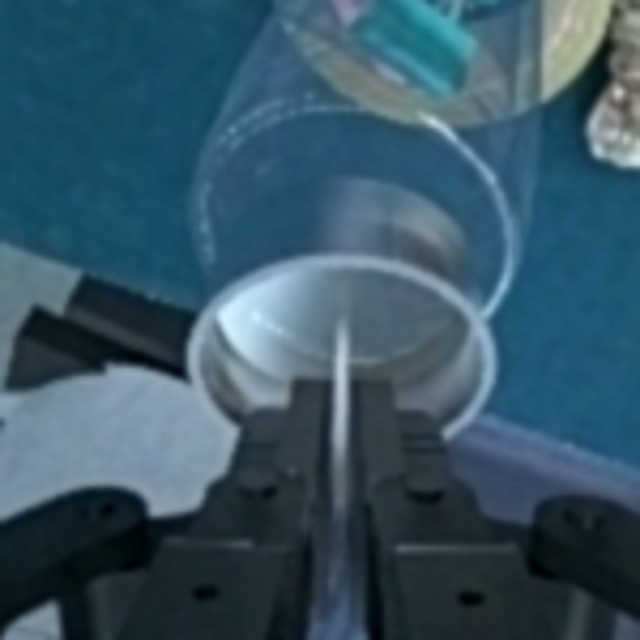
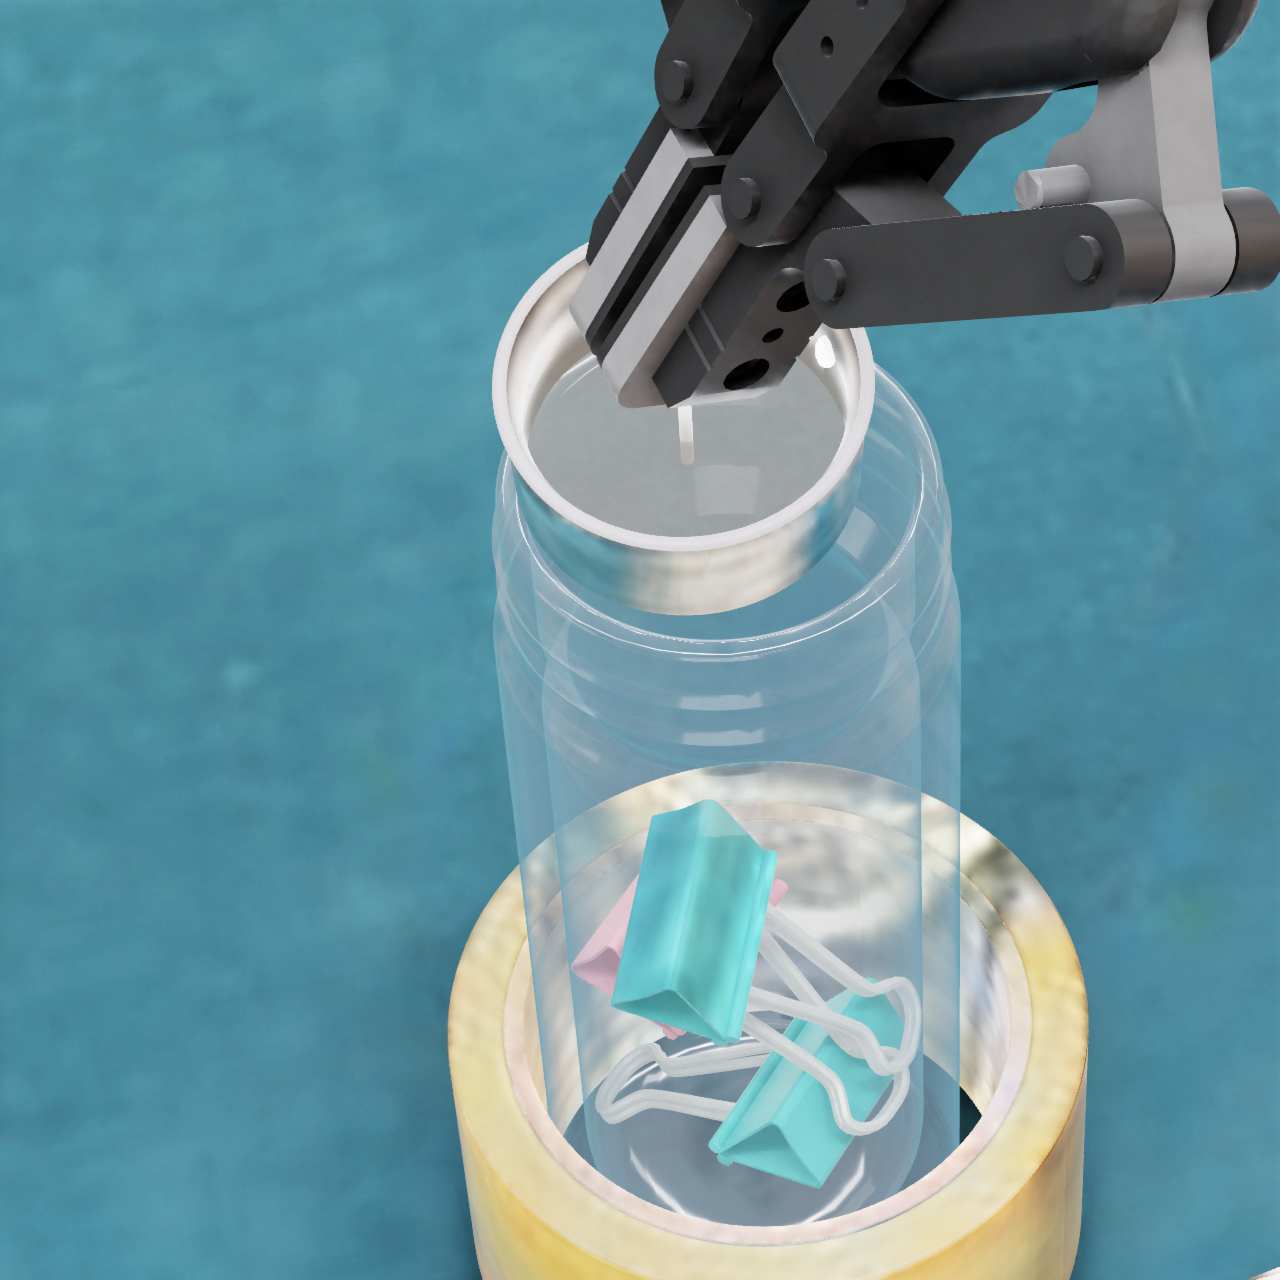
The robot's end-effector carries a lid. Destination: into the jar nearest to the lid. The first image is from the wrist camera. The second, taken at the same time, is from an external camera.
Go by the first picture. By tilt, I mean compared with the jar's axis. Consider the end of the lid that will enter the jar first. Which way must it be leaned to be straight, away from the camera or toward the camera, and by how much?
Away from the camera, 2°
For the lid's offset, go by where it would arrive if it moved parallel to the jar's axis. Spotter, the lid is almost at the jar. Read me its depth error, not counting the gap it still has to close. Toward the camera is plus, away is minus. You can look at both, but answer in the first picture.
-4 mm
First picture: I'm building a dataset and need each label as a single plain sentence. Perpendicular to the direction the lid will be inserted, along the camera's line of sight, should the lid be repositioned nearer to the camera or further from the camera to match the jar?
It should be repositioned nearer to the camera.
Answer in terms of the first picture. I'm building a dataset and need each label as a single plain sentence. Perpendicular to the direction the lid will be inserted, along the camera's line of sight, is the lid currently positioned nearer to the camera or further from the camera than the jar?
It is positioned further from the camera.
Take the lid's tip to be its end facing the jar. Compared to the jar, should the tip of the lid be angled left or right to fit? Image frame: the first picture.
Right.
